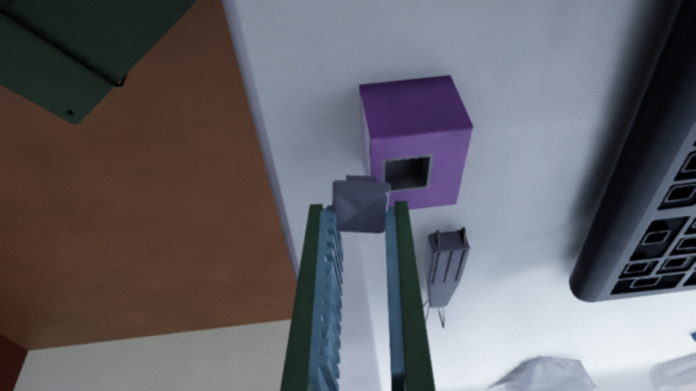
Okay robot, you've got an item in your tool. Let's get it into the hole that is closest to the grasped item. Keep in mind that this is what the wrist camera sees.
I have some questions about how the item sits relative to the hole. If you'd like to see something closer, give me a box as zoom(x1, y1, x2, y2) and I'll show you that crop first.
zoom(180, 60, 420, 300)
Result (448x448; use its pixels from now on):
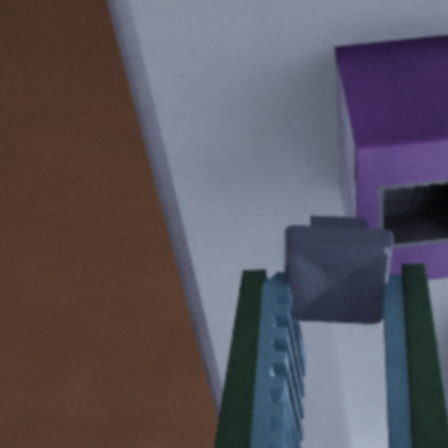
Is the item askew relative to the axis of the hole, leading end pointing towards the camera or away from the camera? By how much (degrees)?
away, 9°
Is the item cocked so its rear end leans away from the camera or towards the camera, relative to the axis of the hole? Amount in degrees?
towards, 9°
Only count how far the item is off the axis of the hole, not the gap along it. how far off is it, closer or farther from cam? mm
closer, 5 mm
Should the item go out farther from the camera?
Yes
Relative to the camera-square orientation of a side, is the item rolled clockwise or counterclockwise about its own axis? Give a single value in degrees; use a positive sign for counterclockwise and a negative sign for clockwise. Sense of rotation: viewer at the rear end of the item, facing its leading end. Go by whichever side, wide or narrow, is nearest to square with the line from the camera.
-2
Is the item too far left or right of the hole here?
left
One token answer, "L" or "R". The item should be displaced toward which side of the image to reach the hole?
R
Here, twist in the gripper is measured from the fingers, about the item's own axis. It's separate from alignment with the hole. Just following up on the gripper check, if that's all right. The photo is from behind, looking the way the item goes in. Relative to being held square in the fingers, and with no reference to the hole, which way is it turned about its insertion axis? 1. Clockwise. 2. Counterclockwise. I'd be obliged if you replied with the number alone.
1
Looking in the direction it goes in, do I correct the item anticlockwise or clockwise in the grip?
anticlockwise
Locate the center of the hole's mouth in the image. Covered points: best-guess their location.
(423, 214)
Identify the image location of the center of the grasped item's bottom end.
(337, 238)
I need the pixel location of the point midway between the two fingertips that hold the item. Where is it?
(338, 316)
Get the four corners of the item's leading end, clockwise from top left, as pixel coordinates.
(310, 215), (367, 218), (363, 259), (309, 257)
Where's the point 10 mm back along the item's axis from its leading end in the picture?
(336, 281)
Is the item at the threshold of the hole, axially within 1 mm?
no
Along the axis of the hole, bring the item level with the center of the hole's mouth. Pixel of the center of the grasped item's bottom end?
(333, 213)
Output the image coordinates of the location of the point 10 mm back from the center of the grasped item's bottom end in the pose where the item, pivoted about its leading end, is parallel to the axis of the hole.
(345, 287)
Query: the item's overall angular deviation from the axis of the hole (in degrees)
11°
